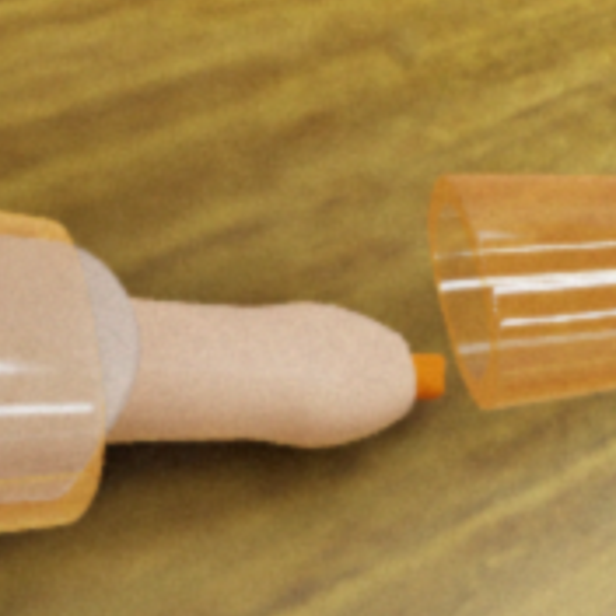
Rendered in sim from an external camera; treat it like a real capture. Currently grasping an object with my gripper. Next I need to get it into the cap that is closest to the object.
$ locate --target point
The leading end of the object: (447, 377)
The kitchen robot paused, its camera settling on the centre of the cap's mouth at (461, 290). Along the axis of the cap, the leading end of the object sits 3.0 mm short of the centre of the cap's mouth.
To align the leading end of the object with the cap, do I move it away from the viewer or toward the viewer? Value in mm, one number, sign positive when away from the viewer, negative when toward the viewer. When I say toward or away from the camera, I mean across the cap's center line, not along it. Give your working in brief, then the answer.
Leading end at (447, 377), cap at (461, 290)
Gap along the axis ≈ 3.0 mm
Pushed straight in, it lands at (478, 373)
Its miss has a component of 7.3 px toward the viewer
Scale that way ≈ 3.12 px/mm
Offset = 7.3 / 3.12 = 2.3 mm
Answer: 2.3
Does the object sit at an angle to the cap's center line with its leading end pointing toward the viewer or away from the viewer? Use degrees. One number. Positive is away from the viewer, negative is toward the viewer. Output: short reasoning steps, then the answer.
If it were straight, the object would be seen about 74° from end-on
It's seen about 59° from end-on
Its rear end leans 74 - 59 = 15° toward the viewer, so its leading end points away from the viewer
Answer: 15
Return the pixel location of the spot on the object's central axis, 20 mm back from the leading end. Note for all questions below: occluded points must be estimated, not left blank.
(236, 372)
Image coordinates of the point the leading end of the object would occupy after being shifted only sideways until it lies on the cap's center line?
(431, 292)
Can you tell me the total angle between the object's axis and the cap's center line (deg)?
16
